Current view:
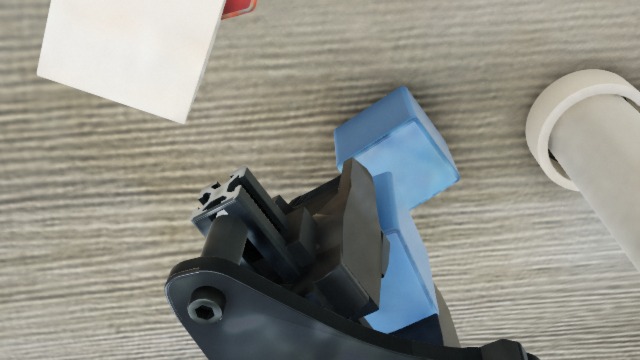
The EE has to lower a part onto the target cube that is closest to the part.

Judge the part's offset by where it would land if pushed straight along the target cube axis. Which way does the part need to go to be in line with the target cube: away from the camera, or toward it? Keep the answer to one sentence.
It needs to go away from the camera.
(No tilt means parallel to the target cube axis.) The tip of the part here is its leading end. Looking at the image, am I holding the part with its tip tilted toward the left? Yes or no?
No
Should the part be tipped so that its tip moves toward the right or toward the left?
Its tip should move toward the left.
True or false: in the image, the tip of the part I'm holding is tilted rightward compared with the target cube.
True
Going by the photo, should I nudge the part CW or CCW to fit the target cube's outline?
Nudge it 13.5° CCW.
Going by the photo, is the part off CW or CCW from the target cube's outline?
It's off 13.5° CW.
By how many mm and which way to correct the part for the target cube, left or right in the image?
15 mm right
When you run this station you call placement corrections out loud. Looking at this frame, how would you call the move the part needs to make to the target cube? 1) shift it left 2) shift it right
2
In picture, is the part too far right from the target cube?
No
